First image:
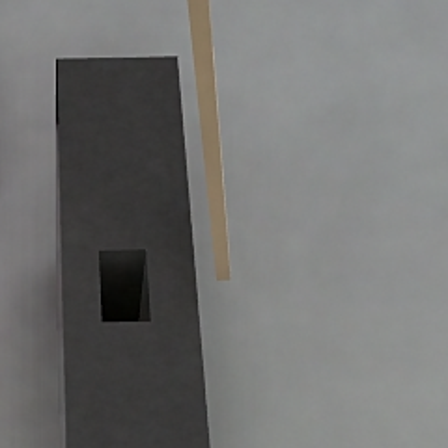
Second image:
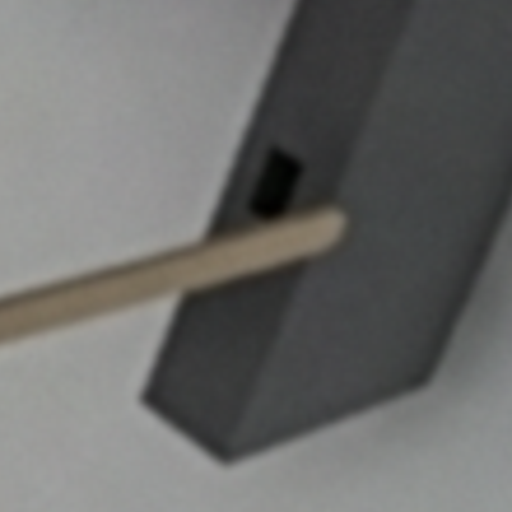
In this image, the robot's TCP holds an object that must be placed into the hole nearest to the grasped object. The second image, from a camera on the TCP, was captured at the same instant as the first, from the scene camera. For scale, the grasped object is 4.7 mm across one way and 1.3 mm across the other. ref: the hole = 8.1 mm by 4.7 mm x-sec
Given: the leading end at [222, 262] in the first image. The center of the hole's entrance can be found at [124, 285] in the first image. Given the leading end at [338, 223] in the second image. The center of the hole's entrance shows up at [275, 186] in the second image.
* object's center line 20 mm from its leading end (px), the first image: [215, 176]
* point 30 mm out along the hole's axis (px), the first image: [139, 97]
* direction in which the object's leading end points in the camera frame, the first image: [0.17, 0.39, 0.90]
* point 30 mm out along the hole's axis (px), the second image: [91, 229]
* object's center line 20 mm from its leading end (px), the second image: [191, 267]
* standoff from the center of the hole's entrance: 1.8 mm
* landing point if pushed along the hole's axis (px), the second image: [347, 221]
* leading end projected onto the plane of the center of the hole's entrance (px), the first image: [221, 272]
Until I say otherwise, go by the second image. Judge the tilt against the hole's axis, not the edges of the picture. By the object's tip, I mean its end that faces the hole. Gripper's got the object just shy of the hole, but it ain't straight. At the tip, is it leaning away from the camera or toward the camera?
Toward
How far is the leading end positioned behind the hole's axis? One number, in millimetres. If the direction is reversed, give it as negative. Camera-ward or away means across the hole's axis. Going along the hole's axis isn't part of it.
-7.9
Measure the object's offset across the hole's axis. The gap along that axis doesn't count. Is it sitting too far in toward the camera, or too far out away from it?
Too far in toward the camera
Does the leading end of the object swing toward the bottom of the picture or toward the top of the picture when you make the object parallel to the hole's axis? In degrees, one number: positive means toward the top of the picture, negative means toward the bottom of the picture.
-1
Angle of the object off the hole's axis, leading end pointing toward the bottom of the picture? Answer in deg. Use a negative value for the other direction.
-1
